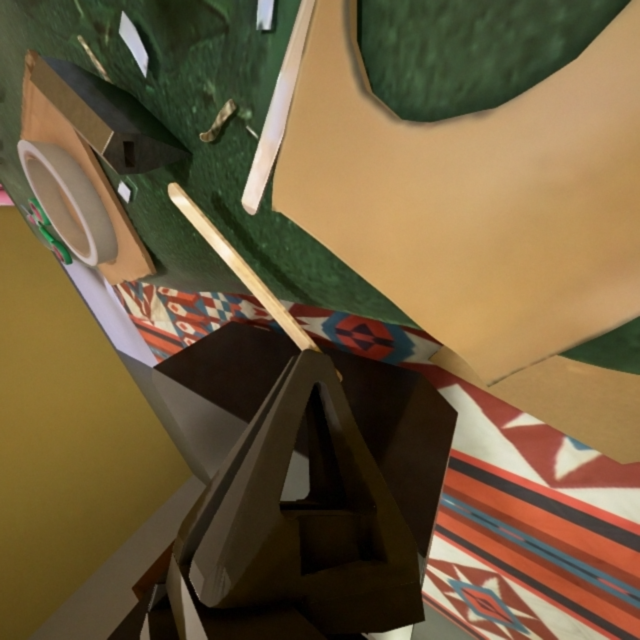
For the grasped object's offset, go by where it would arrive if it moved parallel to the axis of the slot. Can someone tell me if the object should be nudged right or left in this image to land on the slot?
It should be nudged left.

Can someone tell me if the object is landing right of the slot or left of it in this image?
It's landing right of it.

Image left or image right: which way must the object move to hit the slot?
Image left

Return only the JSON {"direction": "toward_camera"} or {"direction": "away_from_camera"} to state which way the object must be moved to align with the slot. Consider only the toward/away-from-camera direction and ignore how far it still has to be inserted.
{"direction": "toward_camera"}

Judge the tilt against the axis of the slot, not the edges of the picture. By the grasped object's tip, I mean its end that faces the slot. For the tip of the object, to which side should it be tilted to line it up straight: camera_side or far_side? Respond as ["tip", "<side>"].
["tip", "far_side"]

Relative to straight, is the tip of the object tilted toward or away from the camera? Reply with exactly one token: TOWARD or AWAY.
TOWARD

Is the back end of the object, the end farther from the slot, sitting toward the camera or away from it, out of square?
Away from it
